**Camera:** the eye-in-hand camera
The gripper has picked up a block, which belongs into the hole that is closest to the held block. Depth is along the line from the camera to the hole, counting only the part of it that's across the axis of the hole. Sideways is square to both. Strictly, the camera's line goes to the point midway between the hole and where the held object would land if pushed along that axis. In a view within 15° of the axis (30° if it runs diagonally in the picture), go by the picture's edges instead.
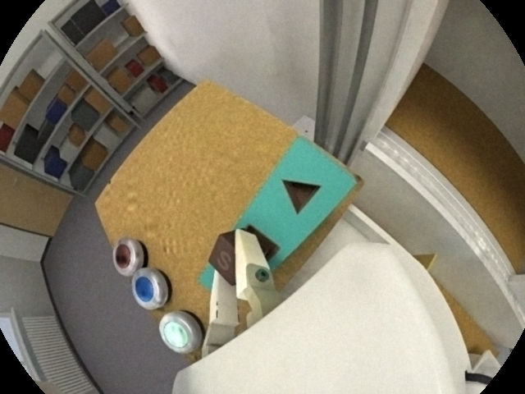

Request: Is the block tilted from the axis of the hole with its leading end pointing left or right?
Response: Right
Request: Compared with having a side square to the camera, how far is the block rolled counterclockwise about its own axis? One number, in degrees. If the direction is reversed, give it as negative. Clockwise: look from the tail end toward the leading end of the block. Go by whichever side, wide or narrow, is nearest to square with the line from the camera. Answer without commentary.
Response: 30
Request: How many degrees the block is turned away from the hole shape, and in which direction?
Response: 10° counterclockwise
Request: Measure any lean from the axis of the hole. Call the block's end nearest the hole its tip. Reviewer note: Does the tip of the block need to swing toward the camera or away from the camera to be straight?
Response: The tip needs to swing 6° toward the camera.
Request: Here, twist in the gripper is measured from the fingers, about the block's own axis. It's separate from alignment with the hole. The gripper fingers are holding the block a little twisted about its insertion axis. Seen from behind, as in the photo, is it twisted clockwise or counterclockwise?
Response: Counterclockwise
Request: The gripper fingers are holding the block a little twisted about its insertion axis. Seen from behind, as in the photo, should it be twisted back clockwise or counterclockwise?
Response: Clockwise
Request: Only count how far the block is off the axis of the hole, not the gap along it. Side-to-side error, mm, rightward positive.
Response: -2.6 mm
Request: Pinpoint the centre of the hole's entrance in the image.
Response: [254, 247]
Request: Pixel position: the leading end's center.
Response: [249, 250]
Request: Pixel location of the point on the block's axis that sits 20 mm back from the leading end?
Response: [234, 257]
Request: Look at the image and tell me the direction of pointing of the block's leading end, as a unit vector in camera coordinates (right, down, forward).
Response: [0.54, -0.05, 0.84]
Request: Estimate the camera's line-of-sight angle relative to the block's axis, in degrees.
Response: 40
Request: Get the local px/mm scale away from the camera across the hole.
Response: 0.8
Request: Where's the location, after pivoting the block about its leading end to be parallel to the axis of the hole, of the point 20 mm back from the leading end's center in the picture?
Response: [239, 264]
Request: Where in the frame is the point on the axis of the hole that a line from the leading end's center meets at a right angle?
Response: [251, 252]
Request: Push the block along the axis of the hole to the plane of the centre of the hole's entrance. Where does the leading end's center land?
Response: [252, 246]
